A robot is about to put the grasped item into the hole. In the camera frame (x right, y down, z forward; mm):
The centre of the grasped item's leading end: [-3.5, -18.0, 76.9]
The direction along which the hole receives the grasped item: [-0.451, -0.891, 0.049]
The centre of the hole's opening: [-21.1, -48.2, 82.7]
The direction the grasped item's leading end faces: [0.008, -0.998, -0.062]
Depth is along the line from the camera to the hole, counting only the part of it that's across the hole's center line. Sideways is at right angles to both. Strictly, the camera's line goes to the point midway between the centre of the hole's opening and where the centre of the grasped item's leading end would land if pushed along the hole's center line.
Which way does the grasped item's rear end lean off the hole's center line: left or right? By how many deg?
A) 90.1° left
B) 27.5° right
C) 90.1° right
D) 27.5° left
D
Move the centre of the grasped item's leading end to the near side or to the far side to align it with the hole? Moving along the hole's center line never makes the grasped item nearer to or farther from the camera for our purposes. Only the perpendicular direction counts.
far side
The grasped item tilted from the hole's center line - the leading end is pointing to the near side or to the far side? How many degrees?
5.3° to the near side
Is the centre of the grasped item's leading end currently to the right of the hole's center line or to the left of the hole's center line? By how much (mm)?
2.3 mm right
